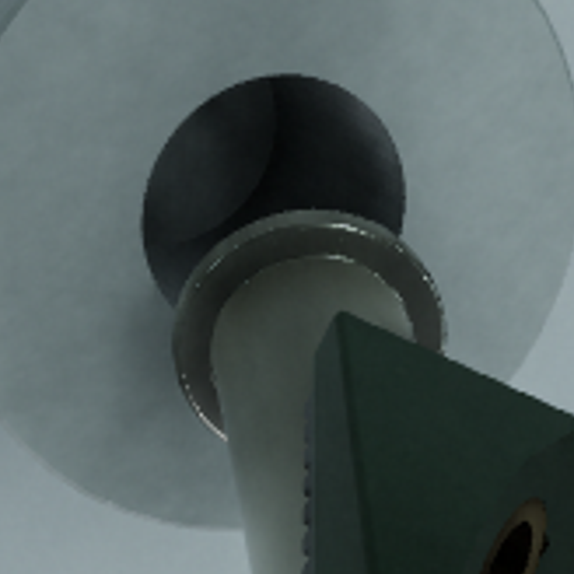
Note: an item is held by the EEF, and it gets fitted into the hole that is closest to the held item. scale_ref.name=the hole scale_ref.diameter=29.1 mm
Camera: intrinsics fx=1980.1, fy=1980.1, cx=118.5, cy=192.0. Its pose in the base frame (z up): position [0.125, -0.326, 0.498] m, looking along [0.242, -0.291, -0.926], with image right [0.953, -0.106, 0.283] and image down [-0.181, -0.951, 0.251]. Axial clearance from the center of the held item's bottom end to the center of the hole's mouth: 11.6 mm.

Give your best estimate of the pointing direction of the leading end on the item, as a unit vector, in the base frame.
[0.25, 0.11, -0.96]
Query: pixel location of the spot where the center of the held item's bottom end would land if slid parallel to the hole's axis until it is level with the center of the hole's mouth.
[265, 296]
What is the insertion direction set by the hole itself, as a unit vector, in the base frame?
[0.00, 0.00, -1.00]
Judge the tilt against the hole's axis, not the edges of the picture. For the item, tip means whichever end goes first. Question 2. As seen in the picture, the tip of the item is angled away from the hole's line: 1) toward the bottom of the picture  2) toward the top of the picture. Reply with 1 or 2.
2
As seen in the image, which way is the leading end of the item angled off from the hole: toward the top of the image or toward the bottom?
top
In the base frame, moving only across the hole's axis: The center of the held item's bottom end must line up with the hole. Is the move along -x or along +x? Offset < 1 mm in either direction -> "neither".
+x
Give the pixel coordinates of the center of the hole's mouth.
[275, 212]
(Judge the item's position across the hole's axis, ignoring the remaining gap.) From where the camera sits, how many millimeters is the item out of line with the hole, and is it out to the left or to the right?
1 mm, to the left
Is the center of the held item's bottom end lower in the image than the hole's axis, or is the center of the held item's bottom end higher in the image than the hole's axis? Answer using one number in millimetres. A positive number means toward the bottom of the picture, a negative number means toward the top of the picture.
9
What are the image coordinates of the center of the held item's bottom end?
[306, 331]
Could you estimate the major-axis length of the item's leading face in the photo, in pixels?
271 px
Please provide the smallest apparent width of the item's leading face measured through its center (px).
239 px
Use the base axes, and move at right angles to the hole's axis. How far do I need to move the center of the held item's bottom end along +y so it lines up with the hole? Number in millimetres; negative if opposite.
9
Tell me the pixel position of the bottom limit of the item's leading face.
[300, 449]
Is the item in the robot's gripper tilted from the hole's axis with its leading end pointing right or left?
Right
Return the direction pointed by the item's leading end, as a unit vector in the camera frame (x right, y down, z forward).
[-0.04, -0.39, 0.92]
